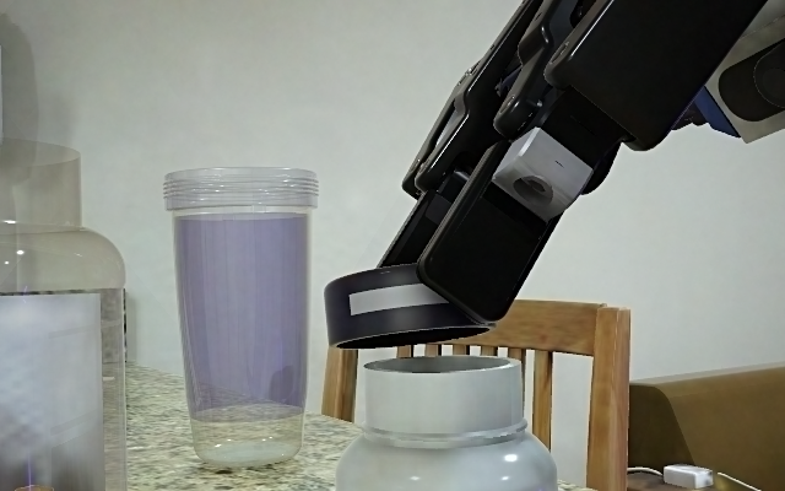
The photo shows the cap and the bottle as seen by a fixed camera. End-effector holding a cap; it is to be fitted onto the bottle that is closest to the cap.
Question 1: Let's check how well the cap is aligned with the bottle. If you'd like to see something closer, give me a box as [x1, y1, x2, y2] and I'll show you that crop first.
[240, 171, 560, 491]
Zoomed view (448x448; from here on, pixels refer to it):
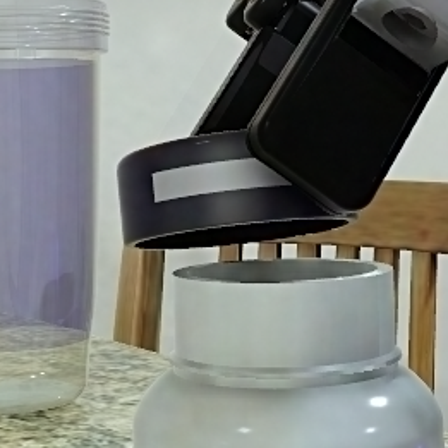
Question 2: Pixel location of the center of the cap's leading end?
[241, 234]
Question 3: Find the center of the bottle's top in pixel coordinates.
[282, 269]
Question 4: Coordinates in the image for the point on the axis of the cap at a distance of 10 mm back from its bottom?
[235, 176]
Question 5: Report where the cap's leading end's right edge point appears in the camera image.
[359, 221]
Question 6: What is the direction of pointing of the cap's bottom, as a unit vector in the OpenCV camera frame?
[0.11, 0.98, -0.19]
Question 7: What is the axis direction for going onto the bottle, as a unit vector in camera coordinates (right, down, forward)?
[0.03, 1.00, -0.02]
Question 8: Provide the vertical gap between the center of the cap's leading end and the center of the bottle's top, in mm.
5.3
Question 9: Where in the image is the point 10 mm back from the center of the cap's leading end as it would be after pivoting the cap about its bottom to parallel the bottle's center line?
[239, 175]
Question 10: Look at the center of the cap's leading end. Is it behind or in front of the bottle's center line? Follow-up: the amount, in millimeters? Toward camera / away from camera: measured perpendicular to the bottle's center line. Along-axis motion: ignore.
Hard to tell from this view: probably between 3.0 mm behind and 14.0 mm behind. I'd look again from closer, or from another side.
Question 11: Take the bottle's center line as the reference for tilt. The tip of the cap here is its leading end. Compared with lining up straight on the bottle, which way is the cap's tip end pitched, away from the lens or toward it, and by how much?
Toward the lens, 10°
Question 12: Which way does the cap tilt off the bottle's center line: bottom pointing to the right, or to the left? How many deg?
5° right
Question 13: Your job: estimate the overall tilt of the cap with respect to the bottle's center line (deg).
11
